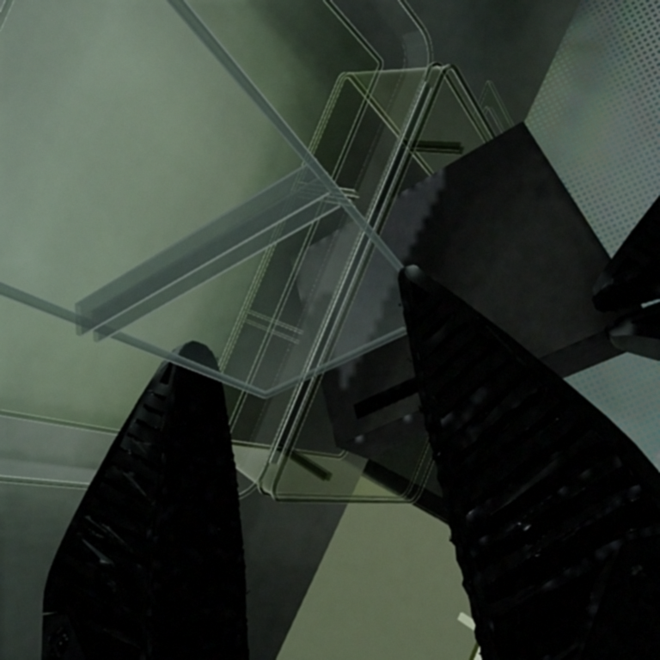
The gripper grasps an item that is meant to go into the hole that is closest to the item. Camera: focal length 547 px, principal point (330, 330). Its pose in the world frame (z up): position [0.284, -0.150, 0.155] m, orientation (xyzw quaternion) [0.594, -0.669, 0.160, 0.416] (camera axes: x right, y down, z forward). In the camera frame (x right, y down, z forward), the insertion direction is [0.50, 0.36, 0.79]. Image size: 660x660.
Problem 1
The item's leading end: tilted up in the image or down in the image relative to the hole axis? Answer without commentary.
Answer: up
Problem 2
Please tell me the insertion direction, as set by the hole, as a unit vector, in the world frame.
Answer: [-0.60, -0.80, 0.00]
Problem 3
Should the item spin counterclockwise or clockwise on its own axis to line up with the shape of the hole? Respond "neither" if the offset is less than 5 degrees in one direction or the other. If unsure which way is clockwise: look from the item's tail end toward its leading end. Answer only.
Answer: neither
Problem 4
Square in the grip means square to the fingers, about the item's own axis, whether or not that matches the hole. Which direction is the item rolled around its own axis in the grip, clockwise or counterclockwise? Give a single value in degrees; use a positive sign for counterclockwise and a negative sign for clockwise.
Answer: 8.8
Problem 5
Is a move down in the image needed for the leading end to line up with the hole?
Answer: no
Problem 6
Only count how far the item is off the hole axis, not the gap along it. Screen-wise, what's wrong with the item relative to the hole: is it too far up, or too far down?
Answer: It's too far down on the screen.
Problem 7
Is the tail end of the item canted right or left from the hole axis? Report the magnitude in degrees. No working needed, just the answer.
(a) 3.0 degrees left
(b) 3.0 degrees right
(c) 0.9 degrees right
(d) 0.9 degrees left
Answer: b
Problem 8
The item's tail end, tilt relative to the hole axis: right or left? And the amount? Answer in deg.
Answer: right, 3.0 degrees
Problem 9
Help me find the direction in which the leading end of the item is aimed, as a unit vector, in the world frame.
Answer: [-0.58, -0.81, -0.07]
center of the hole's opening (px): (424, 380)
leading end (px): (348, 357)
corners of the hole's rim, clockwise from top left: (353, 404), (498, 338), (505, 353), (357, 419)
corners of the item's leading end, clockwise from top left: (264, 393), (440, 311), (442, 317), (265, 399)
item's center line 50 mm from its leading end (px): (213, 269)
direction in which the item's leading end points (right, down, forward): [0.45, 0.32, 0.83]
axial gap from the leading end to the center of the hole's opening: 50.7 mm
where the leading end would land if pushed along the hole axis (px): (426, 410)
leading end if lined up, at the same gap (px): (348, 320)
